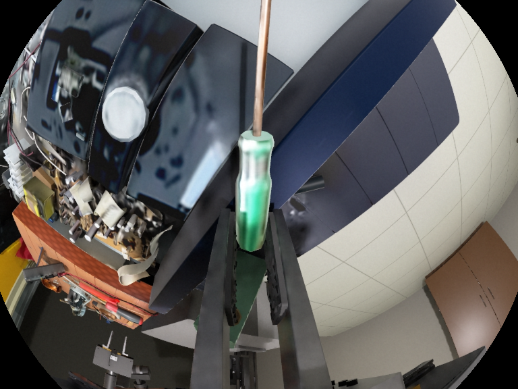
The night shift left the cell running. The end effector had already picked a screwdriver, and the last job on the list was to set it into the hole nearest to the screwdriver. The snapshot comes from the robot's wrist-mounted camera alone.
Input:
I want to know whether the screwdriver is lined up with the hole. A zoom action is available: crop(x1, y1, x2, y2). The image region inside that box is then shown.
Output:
crop(120, 150, 330, 360)
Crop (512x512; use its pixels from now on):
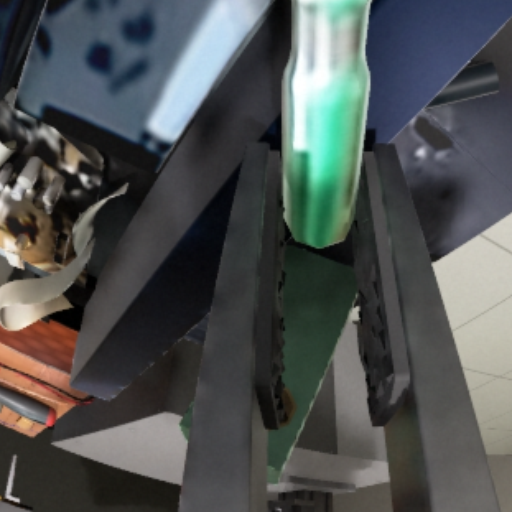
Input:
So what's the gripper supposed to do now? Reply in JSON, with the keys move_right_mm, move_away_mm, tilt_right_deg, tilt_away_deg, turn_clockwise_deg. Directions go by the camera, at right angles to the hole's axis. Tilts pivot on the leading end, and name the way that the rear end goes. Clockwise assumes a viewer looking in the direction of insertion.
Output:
{"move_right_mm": -5.9, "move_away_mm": -0.5, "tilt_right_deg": 5, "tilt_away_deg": 5, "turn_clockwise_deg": 0}
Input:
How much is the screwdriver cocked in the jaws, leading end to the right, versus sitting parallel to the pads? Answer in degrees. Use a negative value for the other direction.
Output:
0
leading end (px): (318, 224)
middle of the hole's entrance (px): (269, 405)
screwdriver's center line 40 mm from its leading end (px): (327, 57)
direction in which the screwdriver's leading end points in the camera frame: [-0.06, 0.78, 0.63]
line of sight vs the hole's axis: 19°
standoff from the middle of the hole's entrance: 112.5 mm
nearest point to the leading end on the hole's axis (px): (289, 221)
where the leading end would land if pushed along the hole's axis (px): (284, 406)
